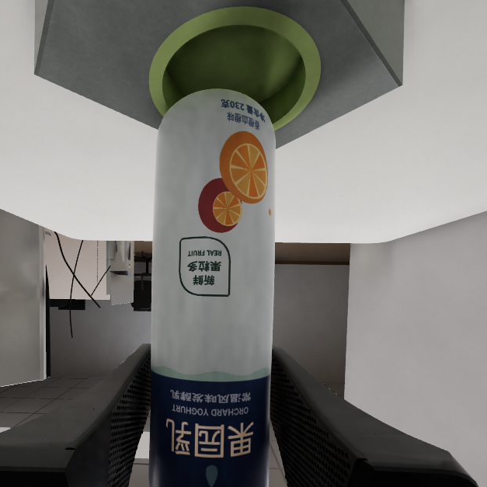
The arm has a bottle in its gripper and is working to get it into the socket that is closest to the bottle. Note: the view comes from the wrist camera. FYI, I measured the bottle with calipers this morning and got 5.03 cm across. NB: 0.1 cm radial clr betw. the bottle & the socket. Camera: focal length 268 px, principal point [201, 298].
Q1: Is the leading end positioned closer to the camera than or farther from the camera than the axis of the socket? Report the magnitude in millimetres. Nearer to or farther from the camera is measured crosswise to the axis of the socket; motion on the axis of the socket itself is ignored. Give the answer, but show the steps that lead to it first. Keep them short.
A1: Leading end at [215, 127], socket at [231, 94]
Gap along the axis ≈ 3.5 mm
Pushed straight in, it lands at [215, 119]
Its miss has a component of 24.5 px farther from the camera
Scale that way ≈ 1.73 px/mm
Offset = 24.5 / 1.73 = 14.2 mm
=> Farther, 14.2 mm
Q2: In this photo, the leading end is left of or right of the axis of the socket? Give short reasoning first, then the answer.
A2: Leading end at [215, 127], socket at [231, 94]
Gap along the axis ≈ 3.5 mm
Pushed straight in, it lands at [215, 119]
Its miss has a component of 15.4 px left
Scale that way ≈ 2.47 px/mm
Offset = 15.4 / 2.47 = 6.2 mm
=> Left
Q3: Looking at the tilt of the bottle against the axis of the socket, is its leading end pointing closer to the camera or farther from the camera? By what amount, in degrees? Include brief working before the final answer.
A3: Leading end at [215, 127]
50 mm back along its center line: [213, 240]
If it were straight, that would be at [213, 243]
The difference has a component of 1.9 px closer to the camera
At about 0.48 px/mm, that's 1.9 / 0.48 = 4.0 mm
Its back end leans asin(4.0 / 50) = 5° that way, so its leading end points farther from the camera
=> Farther, 5 degrees
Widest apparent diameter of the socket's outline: 144 px
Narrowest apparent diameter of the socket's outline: 110 px
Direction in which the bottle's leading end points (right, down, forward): [0.02, -1.00, 0.07]
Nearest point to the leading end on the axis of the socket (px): [231, 103]
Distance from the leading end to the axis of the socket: 15.5 mm
